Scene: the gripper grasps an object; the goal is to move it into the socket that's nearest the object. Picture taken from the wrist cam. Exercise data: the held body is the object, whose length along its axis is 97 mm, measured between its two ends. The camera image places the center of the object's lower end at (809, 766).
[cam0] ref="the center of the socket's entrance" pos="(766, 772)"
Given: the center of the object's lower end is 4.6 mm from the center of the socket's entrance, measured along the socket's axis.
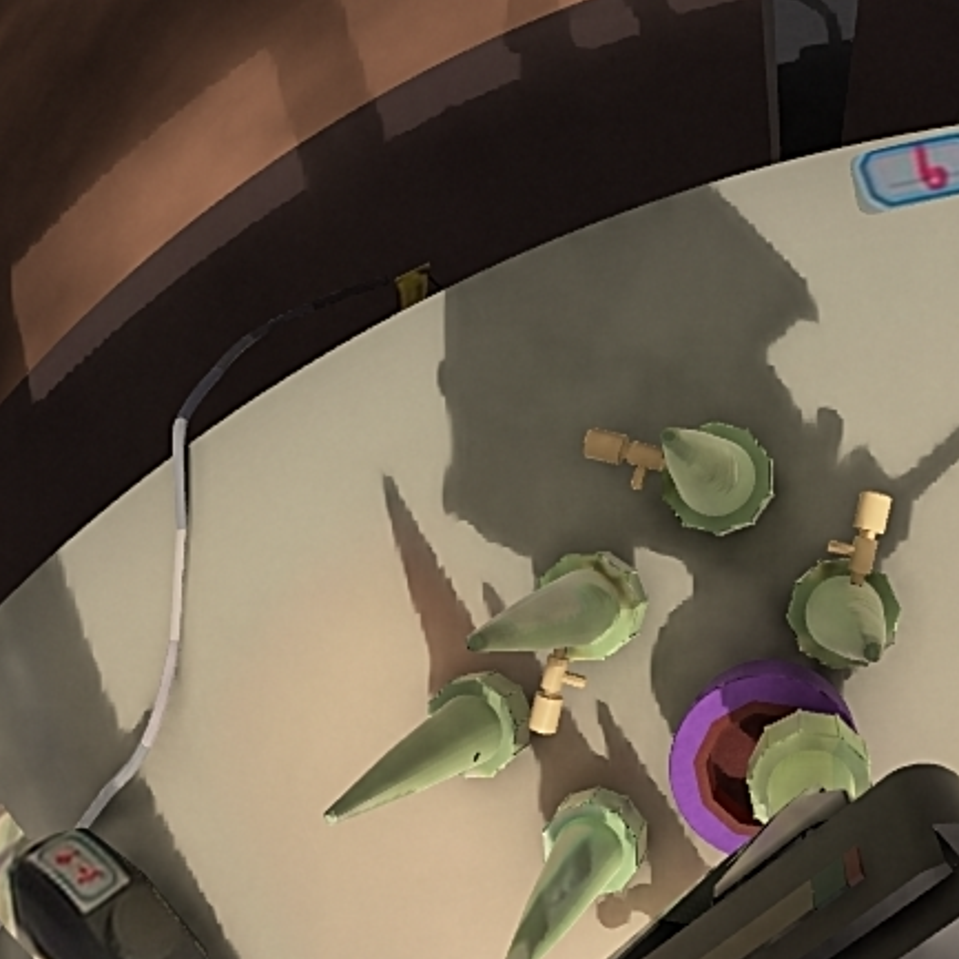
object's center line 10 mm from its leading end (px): (810, 781)
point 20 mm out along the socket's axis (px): (763, 794)
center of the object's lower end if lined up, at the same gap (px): (765, 776)
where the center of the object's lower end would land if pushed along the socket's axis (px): (809, 761)
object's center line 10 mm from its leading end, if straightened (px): (810, 776)

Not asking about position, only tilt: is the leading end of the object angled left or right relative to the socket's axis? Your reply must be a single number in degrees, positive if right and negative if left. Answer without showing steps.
-1

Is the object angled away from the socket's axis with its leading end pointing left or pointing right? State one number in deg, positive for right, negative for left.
-1

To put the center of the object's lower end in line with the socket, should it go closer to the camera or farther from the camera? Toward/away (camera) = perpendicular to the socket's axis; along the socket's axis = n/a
farther

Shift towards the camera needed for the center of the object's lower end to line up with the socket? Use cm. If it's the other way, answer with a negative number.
-0.3

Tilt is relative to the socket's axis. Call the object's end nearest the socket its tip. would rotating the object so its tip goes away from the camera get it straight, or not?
yes

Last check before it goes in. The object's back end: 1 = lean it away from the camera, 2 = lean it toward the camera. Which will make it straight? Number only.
2
